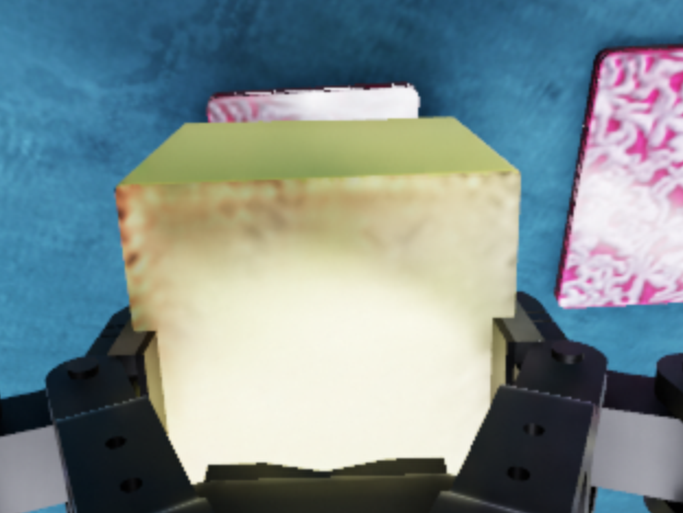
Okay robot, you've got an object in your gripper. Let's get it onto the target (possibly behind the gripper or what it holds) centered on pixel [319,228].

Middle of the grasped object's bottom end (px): [324, 251]
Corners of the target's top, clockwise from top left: [204, 97], [421, 86], [411, 332], [237, 341]
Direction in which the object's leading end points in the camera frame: [0.00, -0.28, 0.96]
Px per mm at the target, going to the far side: 2.7
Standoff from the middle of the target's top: 17.8 mm
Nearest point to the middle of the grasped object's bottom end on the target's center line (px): [321, 262]
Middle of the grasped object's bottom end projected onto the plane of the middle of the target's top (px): [322, 217]
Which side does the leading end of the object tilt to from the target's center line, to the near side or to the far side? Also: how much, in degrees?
15° to the far side
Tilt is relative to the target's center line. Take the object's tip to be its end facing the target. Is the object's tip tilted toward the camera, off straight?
No.
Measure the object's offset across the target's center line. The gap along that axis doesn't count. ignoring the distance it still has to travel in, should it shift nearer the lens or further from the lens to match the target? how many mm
further from the lens, 3.8 mm
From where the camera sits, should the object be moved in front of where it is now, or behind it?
behind
